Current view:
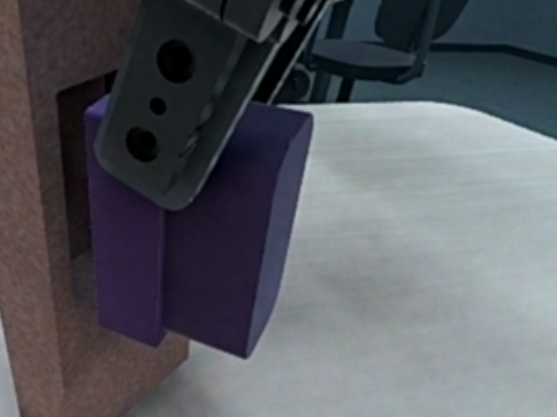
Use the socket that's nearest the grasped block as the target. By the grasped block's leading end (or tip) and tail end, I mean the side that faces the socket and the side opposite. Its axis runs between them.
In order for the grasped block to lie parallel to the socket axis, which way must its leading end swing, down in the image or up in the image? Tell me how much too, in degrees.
up, 8.7°
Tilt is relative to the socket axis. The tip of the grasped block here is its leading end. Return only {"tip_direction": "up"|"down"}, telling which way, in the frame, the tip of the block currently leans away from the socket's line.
{"tip_direction": "down"}
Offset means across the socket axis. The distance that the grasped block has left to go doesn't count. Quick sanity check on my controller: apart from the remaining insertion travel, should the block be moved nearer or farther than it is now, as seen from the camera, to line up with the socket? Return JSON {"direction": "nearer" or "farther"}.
{"direction": "farther"}
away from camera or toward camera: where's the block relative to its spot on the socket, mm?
toward camera, 2 mm
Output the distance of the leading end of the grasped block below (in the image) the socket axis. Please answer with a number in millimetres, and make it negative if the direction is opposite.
1
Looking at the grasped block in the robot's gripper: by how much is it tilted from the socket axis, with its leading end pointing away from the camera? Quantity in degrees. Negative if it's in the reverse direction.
-11.0
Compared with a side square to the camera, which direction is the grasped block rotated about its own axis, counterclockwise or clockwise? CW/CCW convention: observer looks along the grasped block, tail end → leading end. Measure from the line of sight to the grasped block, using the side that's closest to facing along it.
counterclockwise
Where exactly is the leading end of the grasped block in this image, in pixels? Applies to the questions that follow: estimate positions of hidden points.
(124,203)
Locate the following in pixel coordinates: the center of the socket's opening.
(112,191)
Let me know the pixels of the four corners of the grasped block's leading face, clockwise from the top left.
(83,110), (154,62), (150,263), (97,328)
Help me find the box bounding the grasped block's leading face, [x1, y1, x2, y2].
[83, 62, 154, 328]
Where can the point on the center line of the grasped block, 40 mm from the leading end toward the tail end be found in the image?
(275,246)
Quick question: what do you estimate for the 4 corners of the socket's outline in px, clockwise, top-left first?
(55,91), (155,54), (150,259), (74,311)
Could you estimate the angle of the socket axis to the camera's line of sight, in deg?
52.6°
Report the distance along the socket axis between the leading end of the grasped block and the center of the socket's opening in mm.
6 mm
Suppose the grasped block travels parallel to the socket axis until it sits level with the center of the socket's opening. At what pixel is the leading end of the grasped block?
(106,195)
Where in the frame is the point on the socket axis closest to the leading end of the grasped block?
(130,200)
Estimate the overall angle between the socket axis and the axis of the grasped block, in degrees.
13.9°
